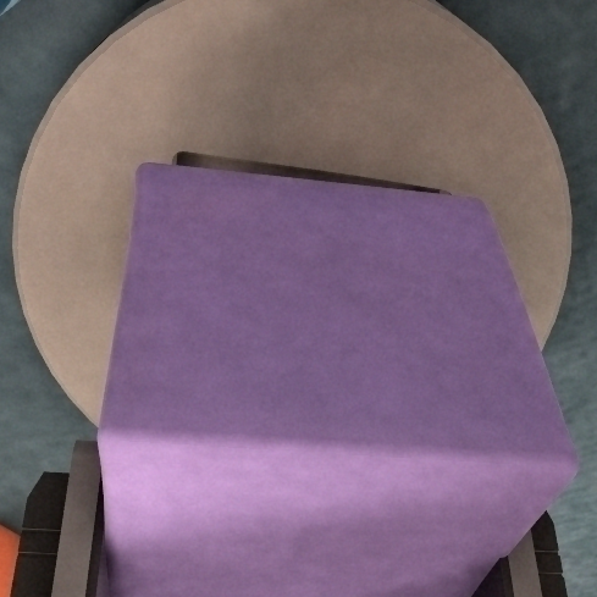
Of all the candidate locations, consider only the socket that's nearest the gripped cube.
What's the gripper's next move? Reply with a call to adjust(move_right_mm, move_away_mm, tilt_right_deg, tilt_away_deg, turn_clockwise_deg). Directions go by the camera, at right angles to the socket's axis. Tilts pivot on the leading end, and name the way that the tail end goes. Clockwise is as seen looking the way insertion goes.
adjust(0.5, 13.2, 0, -12, 1)
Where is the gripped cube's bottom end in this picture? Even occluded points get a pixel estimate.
(292, 313)
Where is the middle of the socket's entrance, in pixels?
(293, 301)
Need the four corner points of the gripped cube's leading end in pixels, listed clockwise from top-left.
(137, 156), (485, 194), (397, 419), (145, 403)
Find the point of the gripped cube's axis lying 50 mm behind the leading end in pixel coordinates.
(302, 485)
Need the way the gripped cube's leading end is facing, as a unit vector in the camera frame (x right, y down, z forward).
[-0.03, -0.80, 0.60]
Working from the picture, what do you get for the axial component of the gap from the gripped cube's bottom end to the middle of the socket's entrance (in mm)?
31.8 mm
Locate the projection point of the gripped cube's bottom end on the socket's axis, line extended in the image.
(297, 361)
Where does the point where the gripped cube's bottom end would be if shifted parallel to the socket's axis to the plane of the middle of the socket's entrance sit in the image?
(289, 257)
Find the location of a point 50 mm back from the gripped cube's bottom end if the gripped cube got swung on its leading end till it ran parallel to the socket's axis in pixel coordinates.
(299, 445)
